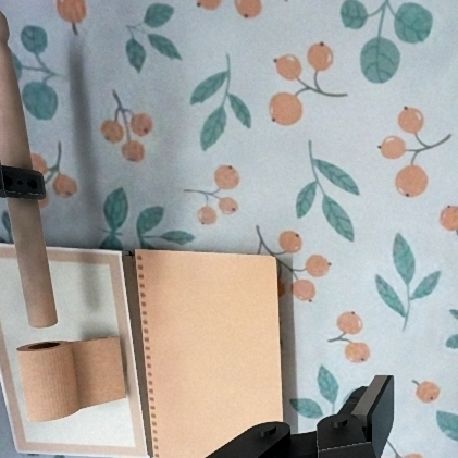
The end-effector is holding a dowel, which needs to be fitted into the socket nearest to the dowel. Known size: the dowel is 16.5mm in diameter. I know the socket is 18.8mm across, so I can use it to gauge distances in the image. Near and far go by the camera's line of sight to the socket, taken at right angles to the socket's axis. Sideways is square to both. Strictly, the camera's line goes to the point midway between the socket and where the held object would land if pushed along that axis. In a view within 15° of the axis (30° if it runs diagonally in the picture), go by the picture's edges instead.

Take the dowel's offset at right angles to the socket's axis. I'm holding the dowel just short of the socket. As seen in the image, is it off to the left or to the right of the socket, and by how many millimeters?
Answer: To the right, 1.5 mm
